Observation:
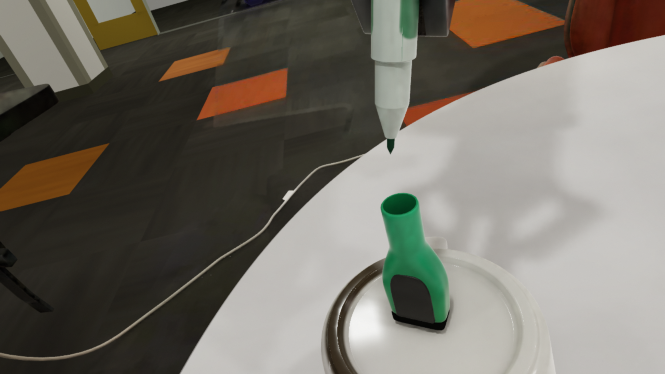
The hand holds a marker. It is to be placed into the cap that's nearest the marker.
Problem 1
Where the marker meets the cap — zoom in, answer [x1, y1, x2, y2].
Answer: [250, 30, 500, 280]
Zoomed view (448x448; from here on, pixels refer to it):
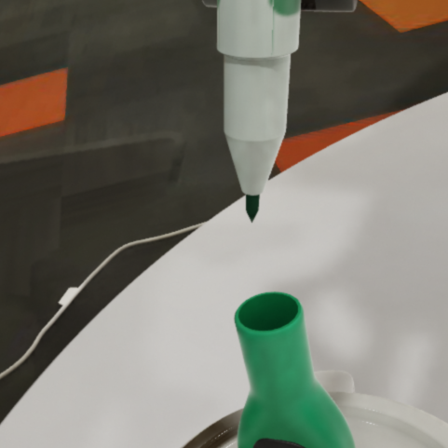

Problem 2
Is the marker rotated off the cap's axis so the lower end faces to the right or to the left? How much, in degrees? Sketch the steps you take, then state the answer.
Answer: Lower end at [251, 223]
20 mm back along its center line: [256, 86]
If it were straight, that would be at [225, 93]
The difference has a component of 31.2 px to the right
At about 7.76 px/mm, that's 31.2 / 7.76 = 4.0 mm
Its rear end leans asin(4.0 / 20) = 12° that way, so its lower end points to the left
So: left, 12°

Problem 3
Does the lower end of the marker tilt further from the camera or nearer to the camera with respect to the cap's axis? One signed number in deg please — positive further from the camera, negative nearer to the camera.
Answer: -3

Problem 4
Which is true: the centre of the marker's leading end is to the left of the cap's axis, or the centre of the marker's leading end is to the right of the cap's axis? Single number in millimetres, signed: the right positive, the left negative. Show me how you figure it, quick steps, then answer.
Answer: Lower end at [251, 223], cap at [268, 311]
Gap along the axis ≈ 16.0 mm
Pushed straight in, it lands at [269, 309]
Its miss has a component of 1.5 px to the right
Scale that way ≈ 6.48 px/mm
Offset = 1.5 / 6.48 = 0.2 mm
So: 0.2

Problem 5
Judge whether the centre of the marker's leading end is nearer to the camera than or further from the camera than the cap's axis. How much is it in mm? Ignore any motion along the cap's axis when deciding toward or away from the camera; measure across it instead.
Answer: further, 0.4 mm
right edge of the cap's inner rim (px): [298, 305]
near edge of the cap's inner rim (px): [271, 330]
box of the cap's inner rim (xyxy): [238, 293, 298, 330]
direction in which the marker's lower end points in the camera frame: [0.04, 0.86, 0.51]
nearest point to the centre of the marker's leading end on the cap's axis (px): [250, 224]
